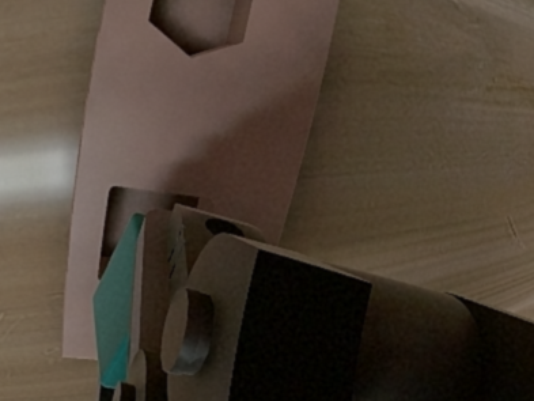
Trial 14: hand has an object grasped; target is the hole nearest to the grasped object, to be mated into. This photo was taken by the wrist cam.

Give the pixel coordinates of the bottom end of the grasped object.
[163, 270]
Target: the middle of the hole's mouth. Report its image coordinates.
[155, 241]
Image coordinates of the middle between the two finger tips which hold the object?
[171, 315]
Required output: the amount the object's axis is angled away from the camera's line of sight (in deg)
42°
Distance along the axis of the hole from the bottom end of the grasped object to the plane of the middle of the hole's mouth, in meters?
0.0161 m
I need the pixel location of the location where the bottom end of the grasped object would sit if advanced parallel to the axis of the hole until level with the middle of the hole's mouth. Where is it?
[155, 241]
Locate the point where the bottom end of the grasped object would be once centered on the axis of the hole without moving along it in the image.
[163, 269]
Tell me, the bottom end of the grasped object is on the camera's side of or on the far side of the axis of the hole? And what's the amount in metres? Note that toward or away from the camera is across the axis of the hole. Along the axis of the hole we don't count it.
Far side, 0.0001 m
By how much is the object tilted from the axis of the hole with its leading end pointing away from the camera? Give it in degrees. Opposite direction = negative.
-12
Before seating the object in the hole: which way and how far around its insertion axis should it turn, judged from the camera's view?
counterclockwise 13°
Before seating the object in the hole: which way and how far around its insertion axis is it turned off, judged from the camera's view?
clockwise 13°
